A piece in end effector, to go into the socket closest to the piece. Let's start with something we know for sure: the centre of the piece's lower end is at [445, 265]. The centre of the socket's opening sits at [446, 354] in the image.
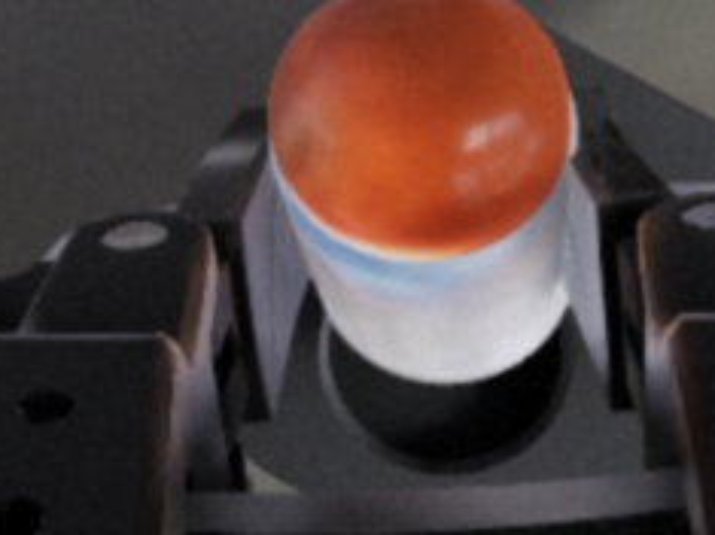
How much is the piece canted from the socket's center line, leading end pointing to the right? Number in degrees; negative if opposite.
4

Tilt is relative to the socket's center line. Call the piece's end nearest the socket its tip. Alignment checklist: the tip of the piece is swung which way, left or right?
right

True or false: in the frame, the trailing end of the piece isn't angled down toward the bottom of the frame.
True

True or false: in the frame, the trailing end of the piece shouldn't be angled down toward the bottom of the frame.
False

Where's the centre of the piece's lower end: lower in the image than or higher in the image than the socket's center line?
higher

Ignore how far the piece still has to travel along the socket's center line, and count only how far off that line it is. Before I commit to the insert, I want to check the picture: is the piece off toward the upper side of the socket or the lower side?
It's off toward the upper side in the picture.
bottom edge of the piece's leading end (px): [441, 385]
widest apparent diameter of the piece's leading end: 252 px
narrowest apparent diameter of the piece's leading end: 231 px
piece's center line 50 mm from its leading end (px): [417, 99]

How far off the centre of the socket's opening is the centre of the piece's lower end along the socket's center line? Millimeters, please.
Hard to tell when looking along the axis: about 0 to 11 mm. A side view would help.
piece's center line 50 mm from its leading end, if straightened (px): [452, 245]
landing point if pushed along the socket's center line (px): [444, 266]
